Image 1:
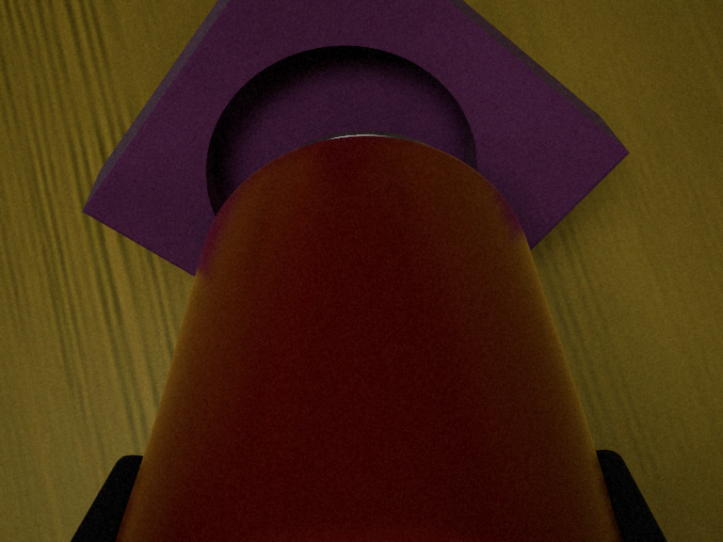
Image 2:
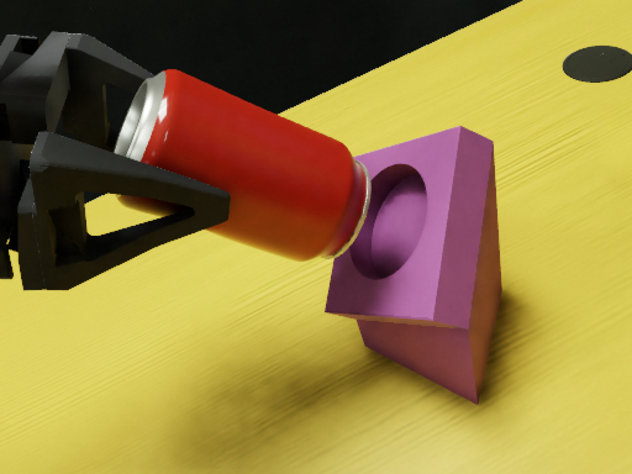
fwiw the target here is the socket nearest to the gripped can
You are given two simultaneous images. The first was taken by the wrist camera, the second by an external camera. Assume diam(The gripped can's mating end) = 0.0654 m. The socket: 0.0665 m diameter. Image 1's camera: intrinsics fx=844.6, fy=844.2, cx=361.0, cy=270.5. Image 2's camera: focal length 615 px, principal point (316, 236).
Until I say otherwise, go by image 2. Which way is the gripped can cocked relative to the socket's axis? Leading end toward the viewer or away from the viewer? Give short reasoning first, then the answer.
If it were straight, the gripped can would be seen about 58° from end-on
It's seen about 62° from end-on
Its tail end leans 62 - 58 = 4° away from the viewer, so its leading end points toward the viewer
So: Toward
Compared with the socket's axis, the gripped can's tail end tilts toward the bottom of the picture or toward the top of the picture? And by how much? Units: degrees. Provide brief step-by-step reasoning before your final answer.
Leading end at (341, 210)
50 mm back along its center line: (257, 178)
If it were straight, that would be at (258, 182)
The difference has a component of 3.4 px toward the top of the picture
At about 2.06 px/mm, that's 3.4 / 2.06 = 1.7 mm
Its tail end leans asin(1.7 / 50) = 2° that way, so its leading end points toward the bottom of the picture
So: Up, 2°
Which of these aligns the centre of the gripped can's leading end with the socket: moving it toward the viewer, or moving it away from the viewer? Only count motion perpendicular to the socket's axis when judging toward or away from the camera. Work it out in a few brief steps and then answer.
Image 2: leading end at (341, 210), socket at (385, 221)
Image 1: leading end at (364, 243), socket at (342, 179)
Let g be the gap along the axis, d the offset away from image 2's camera, and s the offset downward in image 2
s ≈ 2.1 mm
In image 2 it looks 23.5 mm out along the axis: 0.81 g + 0.59 d = 23.5
In image 1 it looks 3.1 mm across the axis (right is positive): -0.87 d + 0.5 s = 3.1
Solving: g = 30.7 mm, d = -2.4 mm
So: Away
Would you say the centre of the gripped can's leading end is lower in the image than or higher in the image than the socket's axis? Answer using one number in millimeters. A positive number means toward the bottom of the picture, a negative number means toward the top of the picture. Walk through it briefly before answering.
Leading end at (341, 210), socket at (385, 221)
Gap along the axis ≈ 30.8 mm
Pushed straight in, it lands at (386, 225)
Its miss has a component of 3.8 px toward the bottom of the picture
Scale that way ≈ 1.81 px/mm
Offset = 3.8 / 1.81 = 2.1 mm
So: 2.1
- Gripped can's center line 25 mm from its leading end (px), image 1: (364, 311)
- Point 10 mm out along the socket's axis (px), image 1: (345, 198)
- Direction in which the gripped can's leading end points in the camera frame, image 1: [0.00, -0.54, 0.84]
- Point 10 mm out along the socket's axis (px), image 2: (371, 216)
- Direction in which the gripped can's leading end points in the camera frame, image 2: [0.84, 0.29, 0.45]
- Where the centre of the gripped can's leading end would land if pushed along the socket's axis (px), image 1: (355, 180)
